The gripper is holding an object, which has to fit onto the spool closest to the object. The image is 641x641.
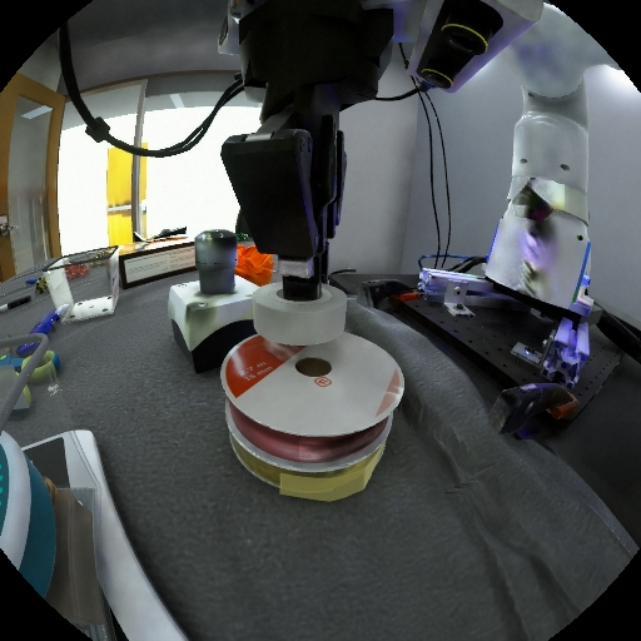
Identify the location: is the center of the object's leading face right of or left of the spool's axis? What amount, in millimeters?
9 mm left
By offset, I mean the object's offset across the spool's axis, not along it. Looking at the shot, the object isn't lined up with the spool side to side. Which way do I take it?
Right
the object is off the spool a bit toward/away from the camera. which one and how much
away, 25 mm
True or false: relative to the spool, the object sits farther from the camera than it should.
True
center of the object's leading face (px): (299,323)
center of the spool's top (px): (313,365)
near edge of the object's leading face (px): (296,346)
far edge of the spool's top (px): (313,325)
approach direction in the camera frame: [-0.08, 0.91, 0.41]
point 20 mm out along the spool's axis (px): (315,332)
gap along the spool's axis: 13 mm
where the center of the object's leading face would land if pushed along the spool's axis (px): (298,342)
